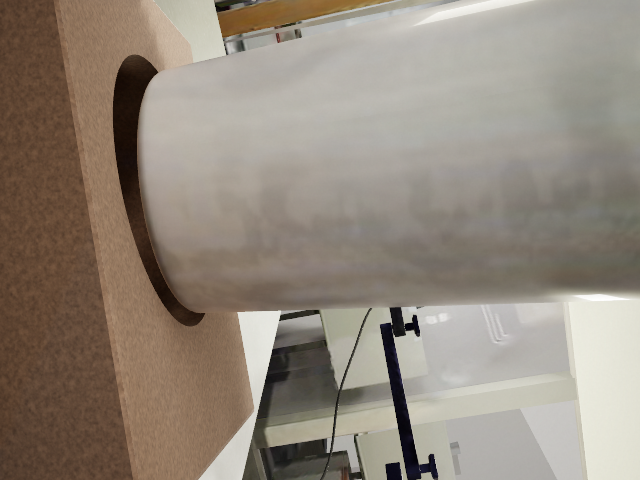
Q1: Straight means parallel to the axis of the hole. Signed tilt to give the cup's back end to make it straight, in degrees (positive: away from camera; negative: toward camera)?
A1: +2°
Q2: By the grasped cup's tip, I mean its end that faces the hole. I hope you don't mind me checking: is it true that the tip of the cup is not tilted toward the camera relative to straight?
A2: Yes
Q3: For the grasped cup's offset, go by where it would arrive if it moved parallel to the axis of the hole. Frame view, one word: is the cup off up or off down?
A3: down
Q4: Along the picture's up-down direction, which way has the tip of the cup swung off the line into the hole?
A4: Upward
